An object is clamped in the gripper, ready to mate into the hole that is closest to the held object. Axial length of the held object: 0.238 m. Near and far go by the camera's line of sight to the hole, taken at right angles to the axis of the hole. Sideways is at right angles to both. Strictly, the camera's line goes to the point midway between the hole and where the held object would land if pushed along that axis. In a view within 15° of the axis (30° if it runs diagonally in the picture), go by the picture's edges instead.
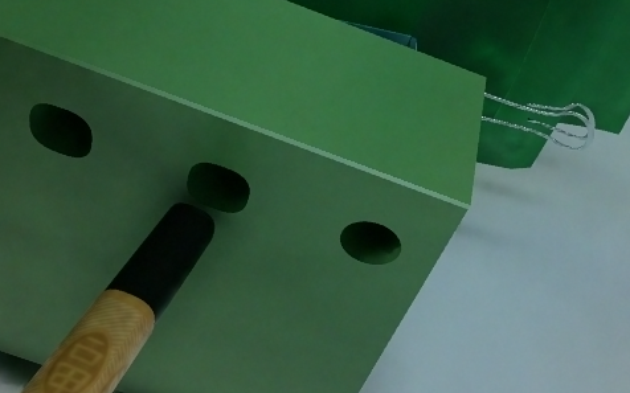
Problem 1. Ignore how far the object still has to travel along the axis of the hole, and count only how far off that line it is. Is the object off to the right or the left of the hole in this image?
The left

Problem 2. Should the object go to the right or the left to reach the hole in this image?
The right

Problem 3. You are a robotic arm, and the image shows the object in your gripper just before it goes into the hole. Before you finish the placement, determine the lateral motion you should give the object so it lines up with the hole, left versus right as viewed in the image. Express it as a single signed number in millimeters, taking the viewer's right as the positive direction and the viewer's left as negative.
+1 mm

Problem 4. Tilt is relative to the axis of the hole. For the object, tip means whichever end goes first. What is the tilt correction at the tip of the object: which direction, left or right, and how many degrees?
Left, 5°

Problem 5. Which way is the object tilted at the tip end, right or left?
Right

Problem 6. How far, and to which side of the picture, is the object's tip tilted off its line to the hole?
5° to the right

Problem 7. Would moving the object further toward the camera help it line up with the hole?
Yes

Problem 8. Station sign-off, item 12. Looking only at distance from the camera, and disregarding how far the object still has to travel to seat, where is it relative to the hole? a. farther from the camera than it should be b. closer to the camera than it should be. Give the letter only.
a

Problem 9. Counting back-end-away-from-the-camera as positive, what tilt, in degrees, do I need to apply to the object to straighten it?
7 degrees
